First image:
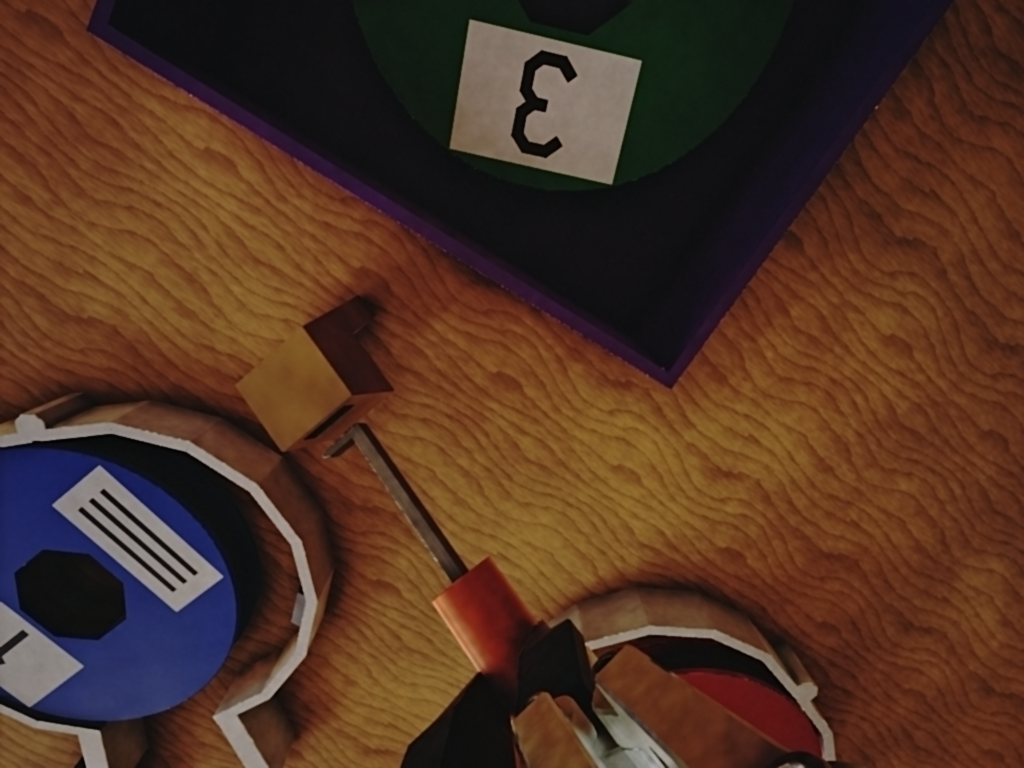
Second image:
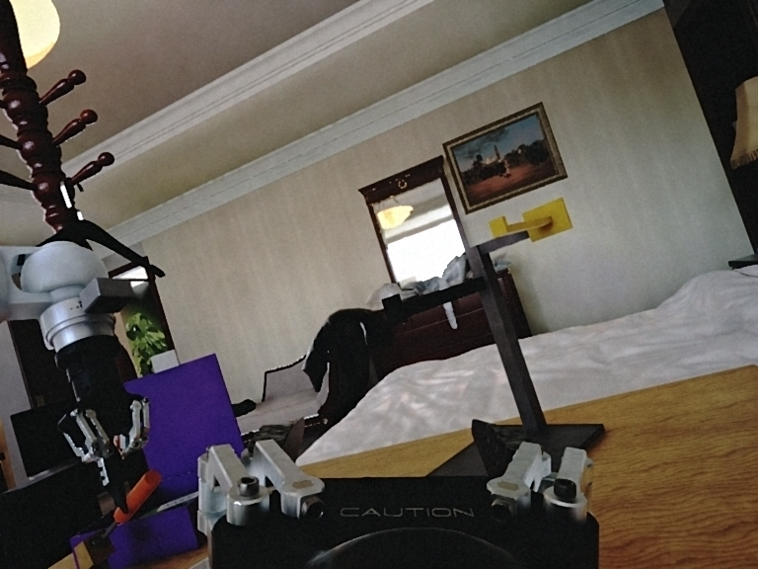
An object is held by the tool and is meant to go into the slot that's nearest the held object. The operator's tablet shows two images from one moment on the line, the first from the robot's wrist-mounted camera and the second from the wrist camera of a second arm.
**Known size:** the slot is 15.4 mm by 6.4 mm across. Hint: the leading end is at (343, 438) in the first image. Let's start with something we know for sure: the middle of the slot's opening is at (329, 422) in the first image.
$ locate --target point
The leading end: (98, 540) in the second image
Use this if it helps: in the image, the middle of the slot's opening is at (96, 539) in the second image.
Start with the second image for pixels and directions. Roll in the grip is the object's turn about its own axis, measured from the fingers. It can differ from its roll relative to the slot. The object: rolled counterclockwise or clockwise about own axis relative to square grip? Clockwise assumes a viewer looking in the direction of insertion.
counterclockwise

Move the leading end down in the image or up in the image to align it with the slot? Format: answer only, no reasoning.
up

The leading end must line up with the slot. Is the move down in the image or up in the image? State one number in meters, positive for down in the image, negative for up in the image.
-0.0023

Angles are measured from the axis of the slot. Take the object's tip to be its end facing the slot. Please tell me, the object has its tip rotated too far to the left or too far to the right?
Too far to the right.

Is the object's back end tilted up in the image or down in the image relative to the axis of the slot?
up

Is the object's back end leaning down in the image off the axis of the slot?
no

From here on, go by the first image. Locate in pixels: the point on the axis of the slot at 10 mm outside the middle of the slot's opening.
(350, 451)

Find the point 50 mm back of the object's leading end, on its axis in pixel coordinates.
(446, 589)

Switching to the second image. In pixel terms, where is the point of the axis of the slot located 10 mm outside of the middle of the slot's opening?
(100, 536)

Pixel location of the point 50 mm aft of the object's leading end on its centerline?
(117, 517)

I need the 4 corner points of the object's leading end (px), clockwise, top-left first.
(91, 542), (103, 535), (105, 539), (93, 546)

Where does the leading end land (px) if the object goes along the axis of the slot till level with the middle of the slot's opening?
(96, 542)

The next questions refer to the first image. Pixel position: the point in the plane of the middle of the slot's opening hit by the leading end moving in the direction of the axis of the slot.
(332, 422)
